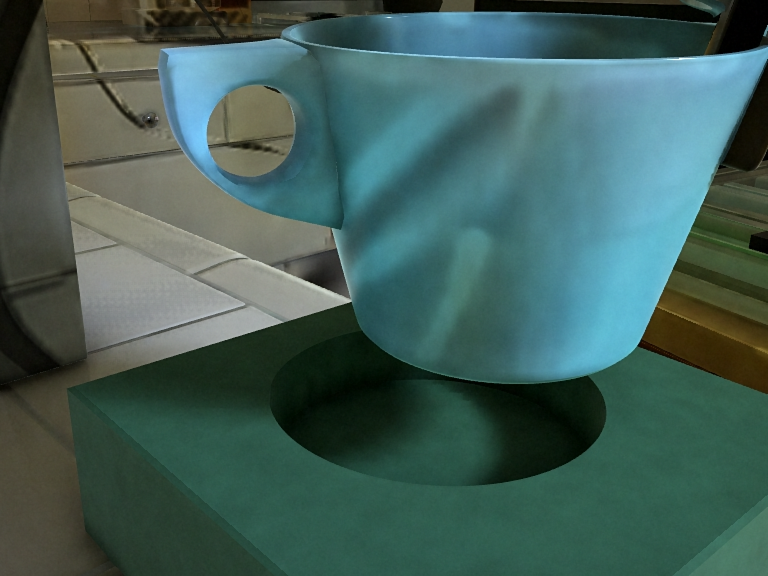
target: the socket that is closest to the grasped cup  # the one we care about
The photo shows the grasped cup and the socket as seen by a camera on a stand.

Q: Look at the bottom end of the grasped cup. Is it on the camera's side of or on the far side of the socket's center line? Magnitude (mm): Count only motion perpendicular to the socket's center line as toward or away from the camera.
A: 9.8 mm to the far side

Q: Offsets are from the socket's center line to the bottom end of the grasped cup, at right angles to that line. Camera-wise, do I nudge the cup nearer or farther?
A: nearer

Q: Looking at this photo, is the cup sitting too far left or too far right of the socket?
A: It's sitting too far right.

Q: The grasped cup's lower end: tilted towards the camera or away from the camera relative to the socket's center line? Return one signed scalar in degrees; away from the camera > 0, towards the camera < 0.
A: 2

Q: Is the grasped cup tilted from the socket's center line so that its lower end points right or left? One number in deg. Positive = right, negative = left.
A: 0

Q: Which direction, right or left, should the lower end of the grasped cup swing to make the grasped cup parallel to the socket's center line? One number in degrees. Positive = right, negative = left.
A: 0

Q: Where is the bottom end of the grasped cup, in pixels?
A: [496, 318]

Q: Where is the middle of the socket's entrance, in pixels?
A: [436, 390]

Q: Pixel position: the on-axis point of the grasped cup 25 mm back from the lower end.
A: [502, 218]

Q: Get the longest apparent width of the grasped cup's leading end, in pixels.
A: 285

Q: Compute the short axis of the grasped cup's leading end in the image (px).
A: 118

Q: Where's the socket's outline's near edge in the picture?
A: [423, 485]

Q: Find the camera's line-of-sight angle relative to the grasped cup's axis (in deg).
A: 65

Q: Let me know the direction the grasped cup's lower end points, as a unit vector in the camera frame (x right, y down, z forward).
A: [-0.01, 0.92, 0.39]

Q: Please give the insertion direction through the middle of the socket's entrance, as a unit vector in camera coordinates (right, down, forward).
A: [-0.02, 0.93, 0.35]

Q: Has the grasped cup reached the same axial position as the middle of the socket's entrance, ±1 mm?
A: No

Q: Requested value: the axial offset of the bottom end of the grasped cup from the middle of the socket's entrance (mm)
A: 15.1

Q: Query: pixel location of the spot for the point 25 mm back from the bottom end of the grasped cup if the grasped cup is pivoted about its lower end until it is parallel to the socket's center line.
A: [503, 216]

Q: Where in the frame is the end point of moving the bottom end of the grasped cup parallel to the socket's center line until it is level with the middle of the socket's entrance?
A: [491, 375]
